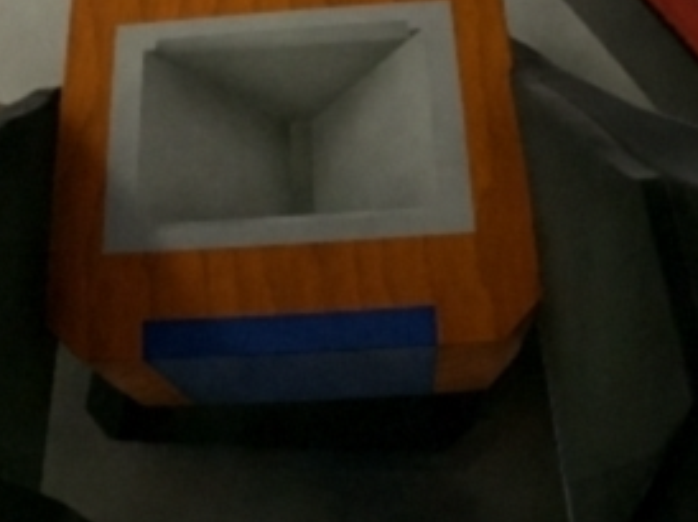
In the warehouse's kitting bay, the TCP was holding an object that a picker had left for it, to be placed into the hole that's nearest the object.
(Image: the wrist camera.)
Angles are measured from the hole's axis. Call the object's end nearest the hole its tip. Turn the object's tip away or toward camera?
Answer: toward

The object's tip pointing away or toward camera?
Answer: away

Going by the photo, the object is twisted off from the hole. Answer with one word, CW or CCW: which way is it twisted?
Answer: CCW

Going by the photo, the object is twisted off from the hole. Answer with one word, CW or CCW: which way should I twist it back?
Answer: CW

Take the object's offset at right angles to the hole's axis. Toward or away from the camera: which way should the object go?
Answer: Toward the camera
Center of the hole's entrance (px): (289, 268)
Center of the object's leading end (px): (307, 209)
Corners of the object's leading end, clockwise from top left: (128, 56), (479, 30), (519, 387), (113, 406)
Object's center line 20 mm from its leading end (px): (292, 158)
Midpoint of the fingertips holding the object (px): (284, 57)
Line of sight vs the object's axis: 22°
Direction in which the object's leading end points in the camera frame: [0.09, 0.41, 0.91]
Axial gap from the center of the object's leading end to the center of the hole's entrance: 10.6 mm
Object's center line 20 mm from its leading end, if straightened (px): (284, 134)
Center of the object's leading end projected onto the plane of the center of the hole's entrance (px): (317, 242)
